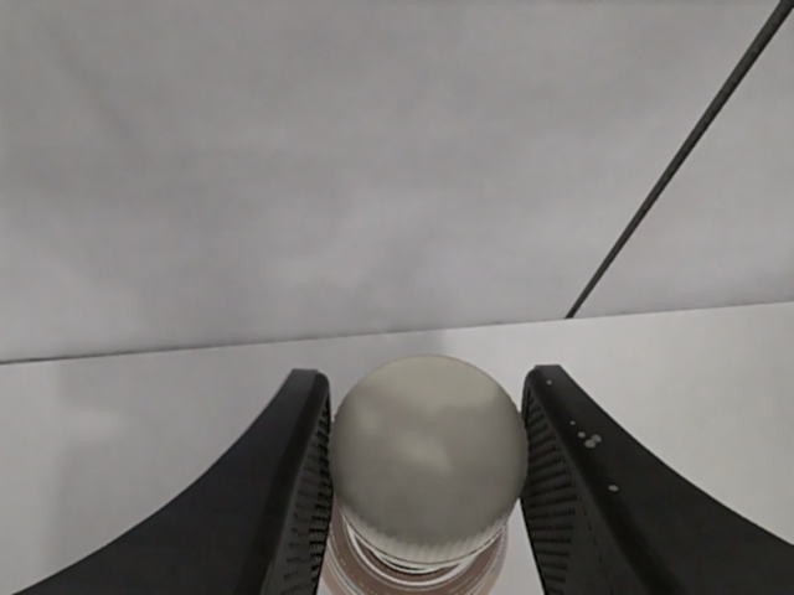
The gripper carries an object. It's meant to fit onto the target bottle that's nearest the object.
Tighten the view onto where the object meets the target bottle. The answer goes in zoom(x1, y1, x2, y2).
zoom(260, 225, 630, 595)
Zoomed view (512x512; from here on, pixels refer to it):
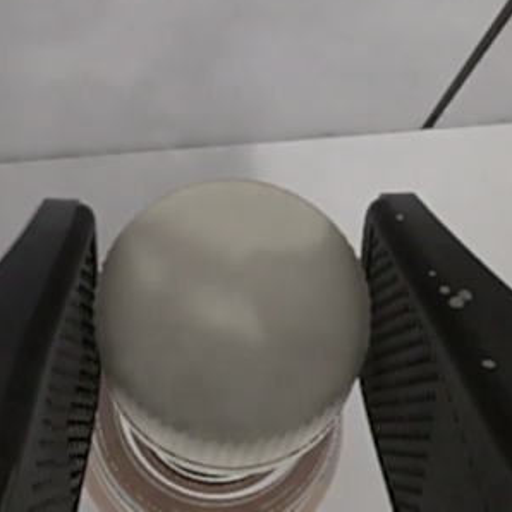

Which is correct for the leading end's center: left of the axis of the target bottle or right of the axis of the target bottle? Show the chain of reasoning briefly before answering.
Leading end at (228, 342), target bottle at (217, 390)
Gap along the axis ≈ 3.3 mm
Pushed straight on, it lands at (227, 345)
Its miss has a component of 10.4 px right
Scale that way ≈ 7.92 px/mm
Offset = 10.4 / 7.92 = 1.3 mm
Answer: Right

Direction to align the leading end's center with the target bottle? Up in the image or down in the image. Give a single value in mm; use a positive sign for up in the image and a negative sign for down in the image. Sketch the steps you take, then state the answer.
Leading end at (228, 342), target bottle at (217, 390)
Gap along the axis ≈ 3.3 mm
Pushed straight on, it lands at (227, 345)
Its miss has a component of 45.5 px up in the image
Scale that way ≈ 8.16 px/mm
Offset = 45.5 / 8.16 = 5.6 mm
Answer: -5.6

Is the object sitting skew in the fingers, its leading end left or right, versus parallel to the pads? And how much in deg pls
0 degrees

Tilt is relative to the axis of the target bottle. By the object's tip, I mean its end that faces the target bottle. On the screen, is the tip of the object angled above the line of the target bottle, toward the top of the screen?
No

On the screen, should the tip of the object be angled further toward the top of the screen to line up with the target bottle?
Yes

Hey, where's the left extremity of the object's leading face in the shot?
(101, 342)

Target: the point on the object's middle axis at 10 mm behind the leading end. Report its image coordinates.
(231, 315)
